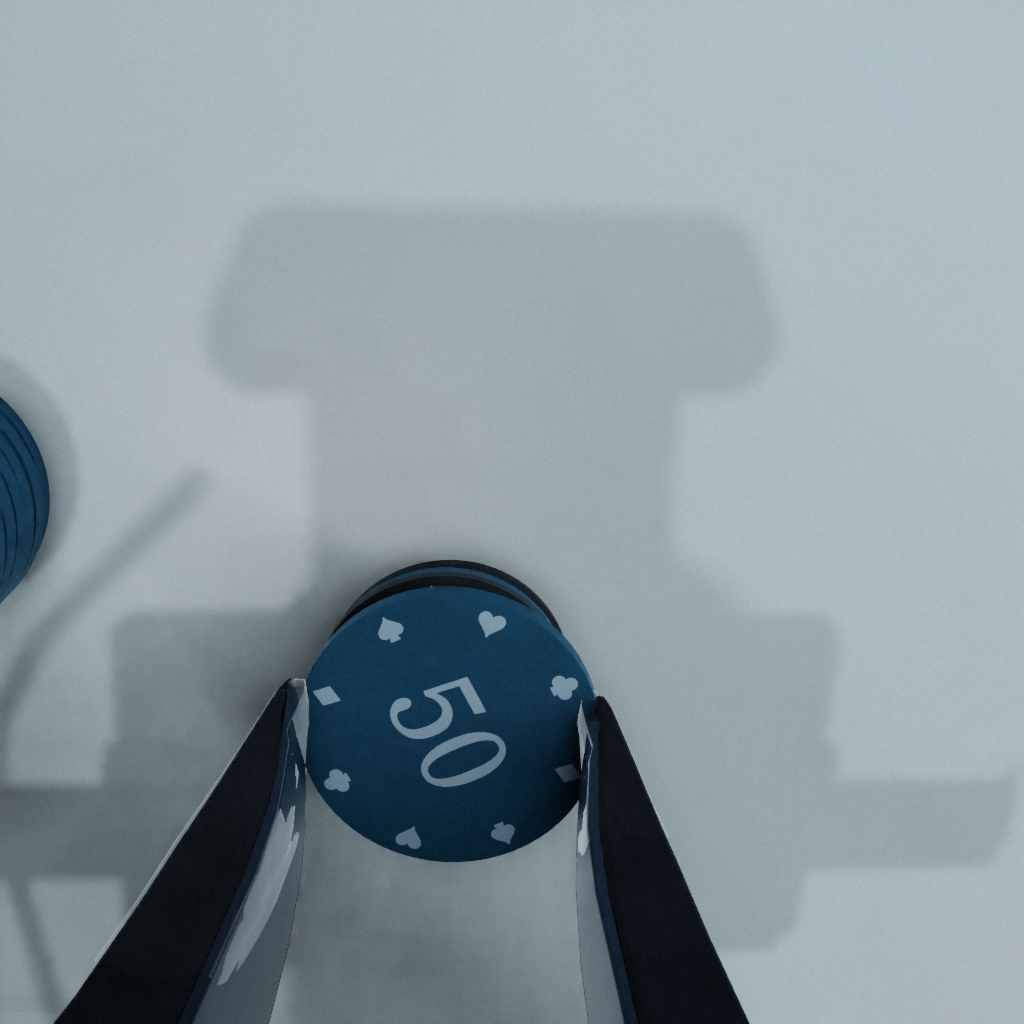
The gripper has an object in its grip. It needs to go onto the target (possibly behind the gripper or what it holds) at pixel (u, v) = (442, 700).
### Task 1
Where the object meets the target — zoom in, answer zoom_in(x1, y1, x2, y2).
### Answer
zoom_in(100, 280, 690, 870)
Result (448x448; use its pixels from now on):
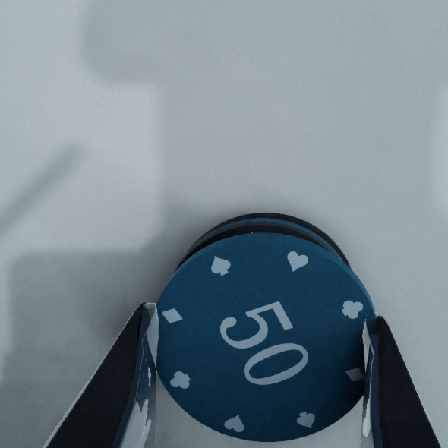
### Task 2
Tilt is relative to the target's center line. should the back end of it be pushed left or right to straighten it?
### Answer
right
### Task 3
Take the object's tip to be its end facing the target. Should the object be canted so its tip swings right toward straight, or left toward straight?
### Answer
Left
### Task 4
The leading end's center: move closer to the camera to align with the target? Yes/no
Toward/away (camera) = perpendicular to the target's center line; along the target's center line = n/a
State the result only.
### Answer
no
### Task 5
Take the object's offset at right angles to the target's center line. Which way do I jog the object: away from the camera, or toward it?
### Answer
away
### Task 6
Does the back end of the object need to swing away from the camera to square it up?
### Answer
No
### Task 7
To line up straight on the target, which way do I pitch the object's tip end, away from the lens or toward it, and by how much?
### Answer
Away from the lens, 5°
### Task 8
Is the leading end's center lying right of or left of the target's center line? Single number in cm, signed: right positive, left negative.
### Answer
0.10
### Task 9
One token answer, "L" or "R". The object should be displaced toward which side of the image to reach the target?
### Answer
L
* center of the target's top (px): (260, 319)
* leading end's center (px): (266, 336)
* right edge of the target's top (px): (358, 317)
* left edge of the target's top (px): (160, 321)
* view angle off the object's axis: 30 degrees
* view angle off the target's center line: 23 degrees
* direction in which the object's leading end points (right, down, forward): [0.02, -0.31, 0.95]
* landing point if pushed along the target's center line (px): (265, 293)
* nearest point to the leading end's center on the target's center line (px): (260, 365)
